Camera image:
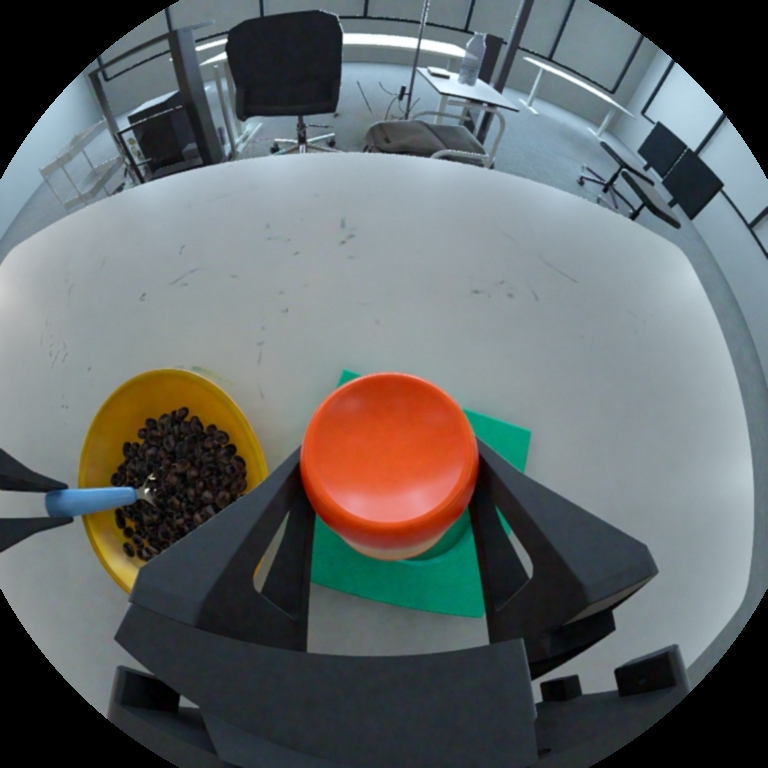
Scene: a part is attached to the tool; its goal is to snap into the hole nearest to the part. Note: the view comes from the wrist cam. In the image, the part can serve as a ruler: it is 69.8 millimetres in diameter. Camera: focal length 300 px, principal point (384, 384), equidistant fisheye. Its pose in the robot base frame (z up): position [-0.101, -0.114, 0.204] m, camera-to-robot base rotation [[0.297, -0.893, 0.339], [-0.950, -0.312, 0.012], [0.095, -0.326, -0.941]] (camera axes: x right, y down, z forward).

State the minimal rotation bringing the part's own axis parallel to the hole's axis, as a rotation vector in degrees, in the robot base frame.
[11, -10, 0]

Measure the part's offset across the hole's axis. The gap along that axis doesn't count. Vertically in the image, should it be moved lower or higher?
Lower

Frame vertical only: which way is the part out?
Toward the top

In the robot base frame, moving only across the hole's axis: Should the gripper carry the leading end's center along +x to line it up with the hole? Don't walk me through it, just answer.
No

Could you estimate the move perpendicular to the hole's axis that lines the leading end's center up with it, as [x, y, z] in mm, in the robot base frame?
[-1.3, -21.9, 0.0]

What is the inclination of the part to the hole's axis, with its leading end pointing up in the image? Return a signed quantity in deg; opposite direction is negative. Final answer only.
-12

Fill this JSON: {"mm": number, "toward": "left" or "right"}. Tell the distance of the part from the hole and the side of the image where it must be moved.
{"mm": 20, "toward": "right"}

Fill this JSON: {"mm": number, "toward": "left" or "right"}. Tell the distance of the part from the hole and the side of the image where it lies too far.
{"mm": 20, "toward": "left"}

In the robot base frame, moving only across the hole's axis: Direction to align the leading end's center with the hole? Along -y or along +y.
-y

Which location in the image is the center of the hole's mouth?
(424, 508)

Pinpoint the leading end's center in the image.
(391, 497)

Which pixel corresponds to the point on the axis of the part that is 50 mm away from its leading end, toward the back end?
(390, 475)

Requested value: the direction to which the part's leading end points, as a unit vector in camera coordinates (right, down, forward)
[0.03, 0.52, 0.85]

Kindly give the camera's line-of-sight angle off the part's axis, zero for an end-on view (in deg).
10°

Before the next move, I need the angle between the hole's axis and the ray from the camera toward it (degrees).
14°

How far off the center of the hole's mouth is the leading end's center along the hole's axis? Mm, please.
Unclear when looking along the axis: about 0 to 16 mm. A side view would help.

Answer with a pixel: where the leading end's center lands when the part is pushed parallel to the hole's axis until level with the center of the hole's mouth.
(389, 496)

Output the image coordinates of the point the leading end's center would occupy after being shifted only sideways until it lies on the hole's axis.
(428, 510)
